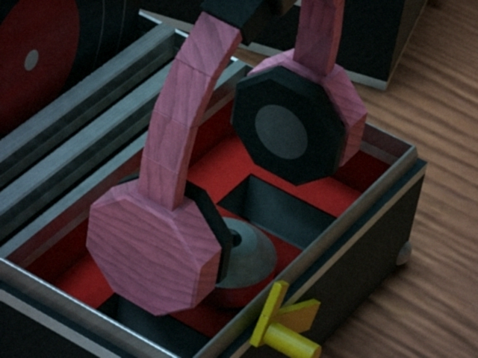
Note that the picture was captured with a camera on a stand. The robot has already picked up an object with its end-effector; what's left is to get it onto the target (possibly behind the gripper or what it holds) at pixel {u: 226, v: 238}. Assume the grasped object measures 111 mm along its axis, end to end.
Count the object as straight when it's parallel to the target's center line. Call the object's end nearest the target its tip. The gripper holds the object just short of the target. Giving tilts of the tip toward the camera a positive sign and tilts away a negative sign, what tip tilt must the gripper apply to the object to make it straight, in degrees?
+2°

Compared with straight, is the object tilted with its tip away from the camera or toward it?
It's tilted with its tip away from the camera.

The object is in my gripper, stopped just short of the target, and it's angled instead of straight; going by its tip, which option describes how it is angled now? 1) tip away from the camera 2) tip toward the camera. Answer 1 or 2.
1

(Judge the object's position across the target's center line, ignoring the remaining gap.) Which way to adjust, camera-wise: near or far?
Far.

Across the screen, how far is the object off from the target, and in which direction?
2.0 mm to the left

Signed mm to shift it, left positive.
-2.0 mm
